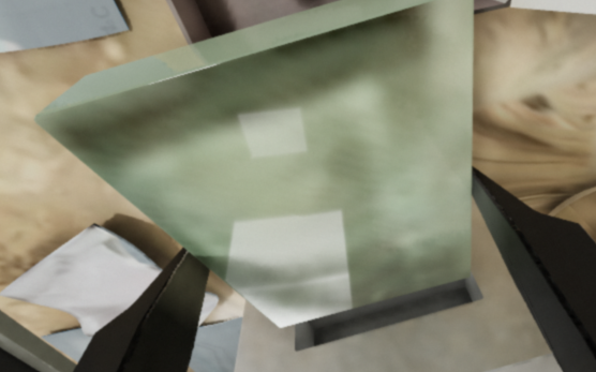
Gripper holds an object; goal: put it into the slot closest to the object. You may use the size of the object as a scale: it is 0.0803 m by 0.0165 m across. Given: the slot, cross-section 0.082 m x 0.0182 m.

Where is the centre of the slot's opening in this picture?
x=384, y=302

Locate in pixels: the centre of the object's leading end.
x=370, y=282

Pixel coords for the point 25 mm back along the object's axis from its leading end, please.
x=357, y=254

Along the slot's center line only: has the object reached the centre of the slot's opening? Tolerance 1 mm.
no

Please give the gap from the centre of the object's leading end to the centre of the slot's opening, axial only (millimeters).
13.6

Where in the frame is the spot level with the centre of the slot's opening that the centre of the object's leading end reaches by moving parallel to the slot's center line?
x=377, y=297

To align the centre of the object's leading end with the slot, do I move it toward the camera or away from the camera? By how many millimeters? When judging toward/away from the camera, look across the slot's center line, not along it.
3.2 mm toward

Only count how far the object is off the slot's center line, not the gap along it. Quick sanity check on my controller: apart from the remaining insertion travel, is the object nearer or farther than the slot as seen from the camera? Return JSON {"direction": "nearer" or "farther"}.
{"direction": "farther"}

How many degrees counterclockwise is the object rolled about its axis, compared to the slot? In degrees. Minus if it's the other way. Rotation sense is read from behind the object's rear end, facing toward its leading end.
-1

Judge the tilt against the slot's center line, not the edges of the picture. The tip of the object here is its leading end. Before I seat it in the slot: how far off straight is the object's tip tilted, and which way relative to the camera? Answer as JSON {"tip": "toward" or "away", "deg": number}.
{"tip": "away", "deg": 4}

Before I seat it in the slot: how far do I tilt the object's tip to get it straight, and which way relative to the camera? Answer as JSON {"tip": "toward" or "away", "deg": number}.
{"tip": "toward", "deg": 4}
